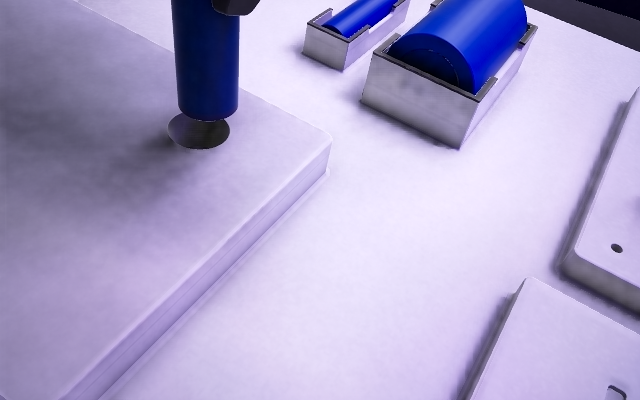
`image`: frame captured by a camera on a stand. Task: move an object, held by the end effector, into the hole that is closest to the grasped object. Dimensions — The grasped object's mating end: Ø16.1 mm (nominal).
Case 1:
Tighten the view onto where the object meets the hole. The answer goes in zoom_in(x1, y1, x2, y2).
zoom_in(100, 0, 320, 220)
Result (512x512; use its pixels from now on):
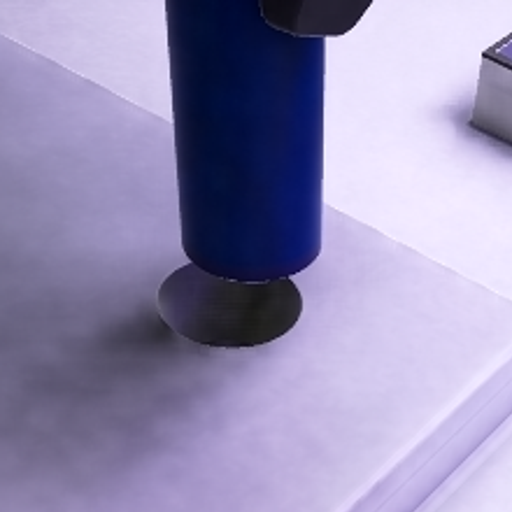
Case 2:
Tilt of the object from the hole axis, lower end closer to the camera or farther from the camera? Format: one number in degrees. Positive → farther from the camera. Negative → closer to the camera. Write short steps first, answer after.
Lower end at [252, 243]
20 mm back along its center line: [248, 88]
If it were straight, that would be at [256, 92]
The difference has a component of 3.6 px farther from the camera
At about 5.05 px/mm, that's 3.6 / 5.05 = 0.7 mm
Its tail end leans asin(0.7 / 20) = 2° that way, so its lower end points closer to the camera
=> -2
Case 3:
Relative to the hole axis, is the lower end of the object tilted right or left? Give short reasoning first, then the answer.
Lower end at [252, 243]
20 mm back along its center line: [248, 88]
If it were straight, that would be at [256, 92]
The difference has a component of 8.5 px left
At about 9.61 px/mm, that's 8.5 / 9.61 = 0.9 mm
Its tail end leans asin(0.9 / 20) = 3° that way, so its lower end points right
=> Right
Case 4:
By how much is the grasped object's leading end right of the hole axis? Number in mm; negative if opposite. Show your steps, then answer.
Lower end at [252, 243], hole at [230, 300]
Gap along the axis ≈ 7.9 mm
Pushed straight in, it lands at [251, 296]
Its miss has a component of 20.8 px right
Scale that way ≈ 8.49 px/mm
Offset = 20.8 / 8.49 = 2.4 mm
=> +2.4
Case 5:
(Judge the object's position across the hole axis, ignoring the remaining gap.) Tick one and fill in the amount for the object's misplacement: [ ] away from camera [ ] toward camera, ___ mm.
Away from camera, 0.8 mm
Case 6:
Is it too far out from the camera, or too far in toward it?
Too far out from the camera, 0.8 mm.
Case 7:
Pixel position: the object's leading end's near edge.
[252, 285]
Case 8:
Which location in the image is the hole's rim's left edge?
[157, 297]
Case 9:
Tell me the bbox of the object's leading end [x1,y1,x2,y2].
[182, 205, 322, 285]
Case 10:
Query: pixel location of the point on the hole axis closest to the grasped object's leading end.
[230, 246]
